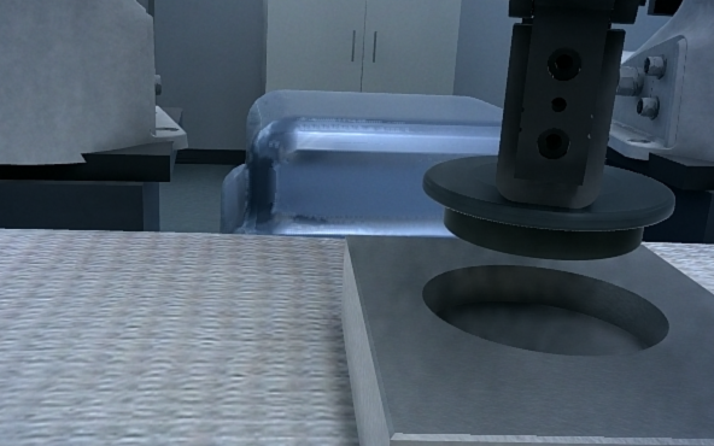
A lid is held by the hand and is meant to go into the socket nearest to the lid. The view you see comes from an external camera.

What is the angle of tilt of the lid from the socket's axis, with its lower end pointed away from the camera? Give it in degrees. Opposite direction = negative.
1.5
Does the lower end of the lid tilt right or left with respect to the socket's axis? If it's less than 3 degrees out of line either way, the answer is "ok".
ok
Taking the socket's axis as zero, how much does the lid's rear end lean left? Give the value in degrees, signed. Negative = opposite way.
0.8
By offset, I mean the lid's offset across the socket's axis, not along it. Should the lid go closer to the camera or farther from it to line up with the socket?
Farther
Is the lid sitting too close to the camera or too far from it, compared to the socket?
Too close
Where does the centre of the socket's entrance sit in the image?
(541, 303)
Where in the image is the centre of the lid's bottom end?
(539, 228)
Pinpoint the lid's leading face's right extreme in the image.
(641, 239)
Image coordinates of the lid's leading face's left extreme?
(444, 218)
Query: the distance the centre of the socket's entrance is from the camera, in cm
21.4 cm
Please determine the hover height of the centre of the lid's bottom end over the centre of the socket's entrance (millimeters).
21.1
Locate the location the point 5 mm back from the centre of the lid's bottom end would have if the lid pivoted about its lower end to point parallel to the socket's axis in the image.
(541, 209)
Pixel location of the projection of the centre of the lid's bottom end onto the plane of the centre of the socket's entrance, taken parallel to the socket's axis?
(529, 305)
